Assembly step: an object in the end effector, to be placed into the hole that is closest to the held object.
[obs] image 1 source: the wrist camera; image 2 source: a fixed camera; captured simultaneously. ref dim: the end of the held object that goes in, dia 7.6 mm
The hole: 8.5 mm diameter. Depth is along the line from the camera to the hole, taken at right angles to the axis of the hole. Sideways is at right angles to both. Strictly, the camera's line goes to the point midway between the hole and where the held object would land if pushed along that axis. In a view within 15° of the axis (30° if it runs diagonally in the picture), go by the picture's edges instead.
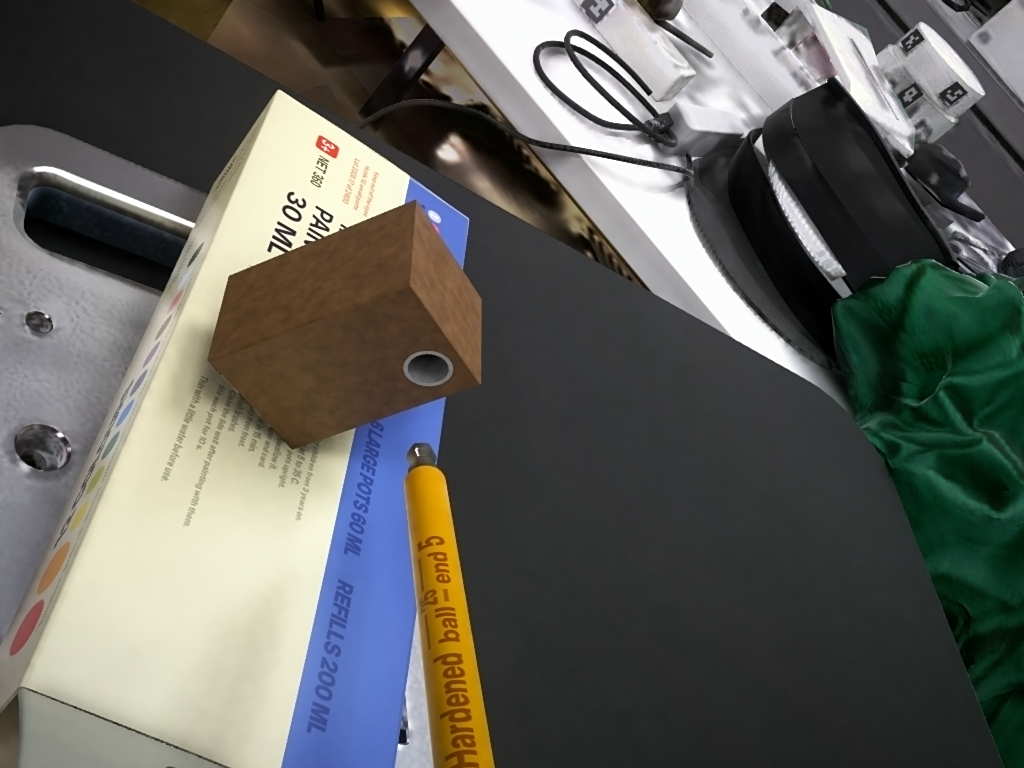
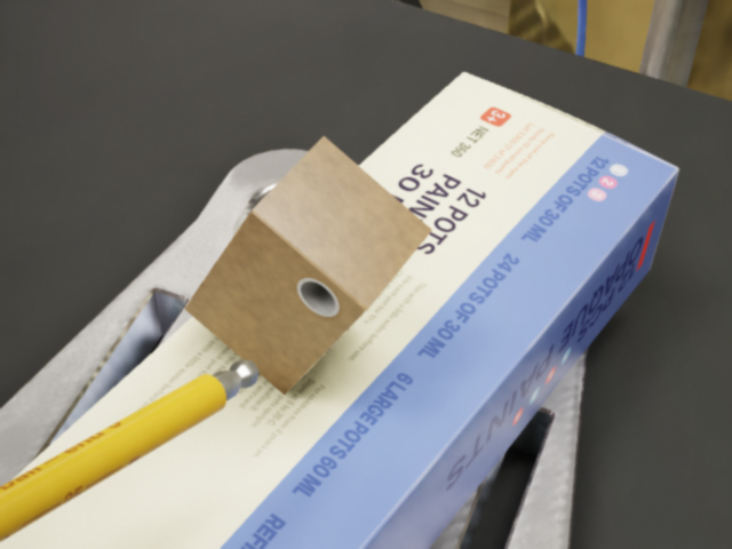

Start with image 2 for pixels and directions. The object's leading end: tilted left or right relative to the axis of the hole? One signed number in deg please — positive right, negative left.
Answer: 14
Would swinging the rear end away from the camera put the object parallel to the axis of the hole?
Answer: yes
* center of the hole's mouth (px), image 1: (428, 368)
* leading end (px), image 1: (420, 451)
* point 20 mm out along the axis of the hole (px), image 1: (424, 440)
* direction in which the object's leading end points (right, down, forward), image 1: [-0.14, -0.44, 0.89]
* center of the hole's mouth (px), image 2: (318, 297)
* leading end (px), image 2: (251, 369)
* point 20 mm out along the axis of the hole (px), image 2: (263, 361)
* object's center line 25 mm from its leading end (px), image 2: (163, 420)
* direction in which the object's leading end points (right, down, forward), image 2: [0.56, -0.31, 0.77]
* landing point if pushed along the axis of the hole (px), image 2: (314, 295)
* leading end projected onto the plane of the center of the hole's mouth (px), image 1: (425, 367)
